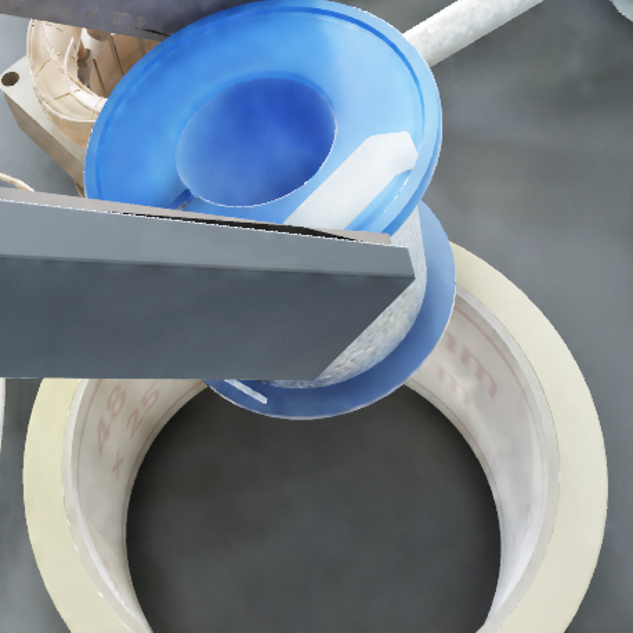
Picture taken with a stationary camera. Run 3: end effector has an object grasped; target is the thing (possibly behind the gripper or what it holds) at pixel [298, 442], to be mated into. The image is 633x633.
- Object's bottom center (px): (307, 287)
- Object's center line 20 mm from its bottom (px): (285, 227)
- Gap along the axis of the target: 8 mm

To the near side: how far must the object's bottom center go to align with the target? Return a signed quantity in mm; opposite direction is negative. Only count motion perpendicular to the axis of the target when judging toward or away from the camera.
25

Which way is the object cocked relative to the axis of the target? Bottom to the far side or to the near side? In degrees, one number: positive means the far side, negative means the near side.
0.8

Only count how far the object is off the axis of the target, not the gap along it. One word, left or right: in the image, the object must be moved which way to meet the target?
left

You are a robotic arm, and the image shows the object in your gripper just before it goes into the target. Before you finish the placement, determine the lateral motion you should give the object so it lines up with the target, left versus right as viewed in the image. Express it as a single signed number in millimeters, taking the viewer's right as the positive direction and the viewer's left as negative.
-4 mm

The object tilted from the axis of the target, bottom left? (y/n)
No
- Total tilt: 8.0°
